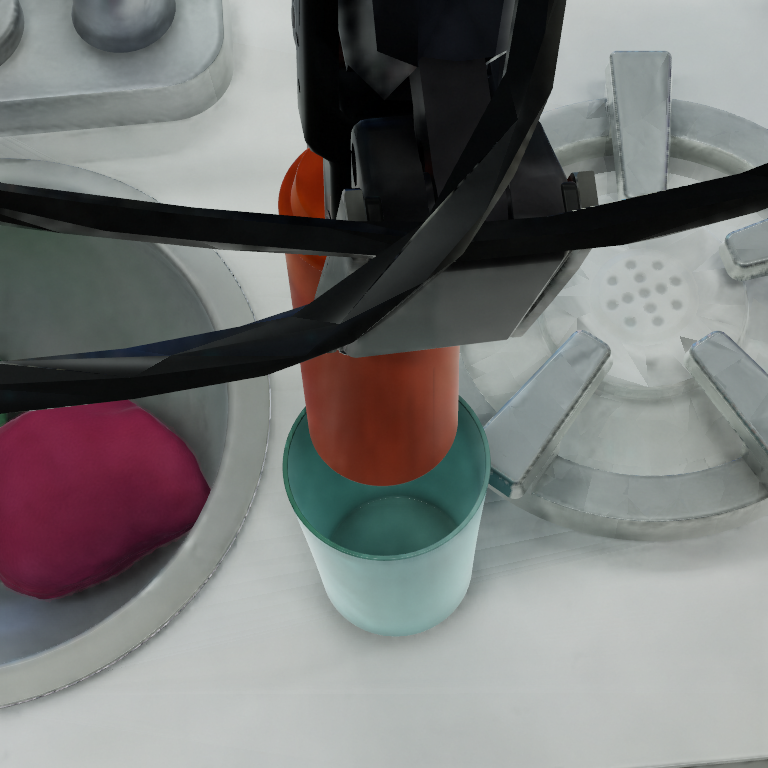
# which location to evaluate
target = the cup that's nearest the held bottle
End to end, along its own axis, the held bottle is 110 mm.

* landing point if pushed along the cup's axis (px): [383, 430]
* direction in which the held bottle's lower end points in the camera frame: [0.03, 0.51, 0.86]
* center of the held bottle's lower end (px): [383, 422]
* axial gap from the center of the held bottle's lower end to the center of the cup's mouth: 4.0 mm
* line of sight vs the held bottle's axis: 30°
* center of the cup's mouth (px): [386, 462]
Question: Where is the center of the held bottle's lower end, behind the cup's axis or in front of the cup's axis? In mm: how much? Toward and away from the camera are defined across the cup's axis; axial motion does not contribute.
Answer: 7.9 mm behind
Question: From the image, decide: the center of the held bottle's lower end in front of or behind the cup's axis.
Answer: behind
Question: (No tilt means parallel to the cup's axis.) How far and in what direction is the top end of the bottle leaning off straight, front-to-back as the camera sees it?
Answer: 5° away from the camera
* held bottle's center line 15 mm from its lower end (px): [381, 388]
